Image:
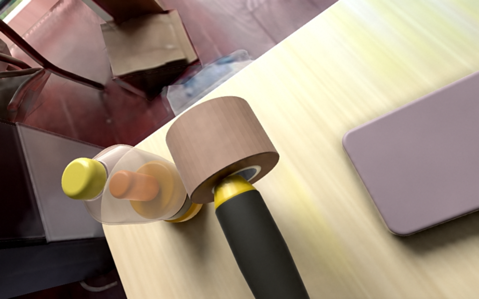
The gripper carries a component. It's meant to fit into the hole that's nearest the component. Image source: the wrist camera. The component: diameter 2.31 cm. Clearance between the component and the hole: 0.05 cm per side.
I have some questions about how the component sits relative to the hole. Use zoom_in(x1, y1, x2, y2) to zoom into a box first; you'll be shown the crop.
zoom_in(120, 89, 330, 299)
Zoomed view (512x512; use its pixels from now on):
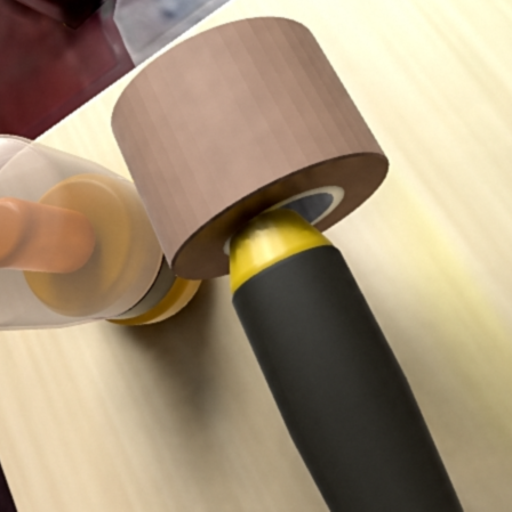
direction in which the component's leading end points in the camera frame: [-0.43, -0.82, 0.36]
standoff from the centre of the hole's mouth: 0.6 mm
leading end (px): (259, 219)
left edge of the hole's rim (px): (235, 247)
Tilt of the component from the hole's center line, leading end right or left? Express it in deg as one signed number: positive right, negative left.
+1
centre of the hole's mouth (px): (284, 222)
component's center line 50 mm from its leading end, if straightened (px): (381, 467)
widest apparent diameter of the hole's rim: 110 px
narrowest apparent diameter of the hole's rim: 30 px
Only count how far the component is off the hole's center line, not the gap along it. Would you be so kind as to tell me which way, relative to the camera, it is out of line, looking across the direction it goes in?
Toward the camera
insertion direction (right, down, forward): [-0.44, -0.82, 0.36]
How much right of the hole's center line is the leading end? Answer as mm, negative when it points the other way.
-4.6
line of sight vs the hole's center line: 74 degrees
